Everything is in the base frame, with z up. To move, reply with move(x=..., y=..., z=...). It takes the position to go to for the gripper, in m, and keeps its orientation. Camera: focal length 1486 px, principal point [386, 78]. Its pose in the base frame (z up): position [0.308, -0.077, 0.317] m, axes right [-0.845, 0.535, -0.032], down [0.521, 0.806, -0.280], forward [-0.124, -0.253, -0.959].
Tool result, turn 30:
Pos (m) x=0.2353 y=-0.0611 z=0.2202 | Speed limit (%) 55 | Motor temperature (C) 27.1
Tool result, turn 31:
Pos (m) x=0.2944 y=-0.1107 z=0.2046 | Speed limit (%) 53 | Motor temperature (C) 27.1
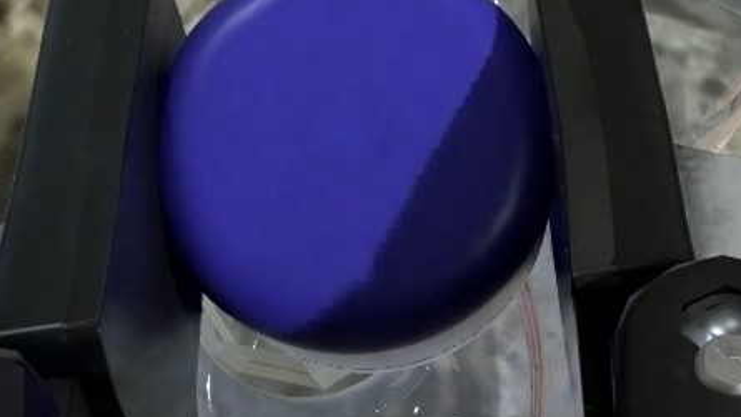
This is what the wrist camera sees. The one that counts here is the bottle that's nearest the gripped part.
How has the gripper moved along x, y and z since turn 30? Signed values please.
x=0.0591 y=-0.0496 z=-0.0156
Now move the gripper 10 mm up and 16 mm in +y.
move(x=0.2944, y=-0.0947, z=0.2146)
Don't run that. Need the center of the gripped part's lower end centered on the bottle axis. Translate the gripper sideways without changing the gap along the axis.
move(x=0.3022, y=-0.1143, z=0.2046)
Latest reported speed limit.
53%
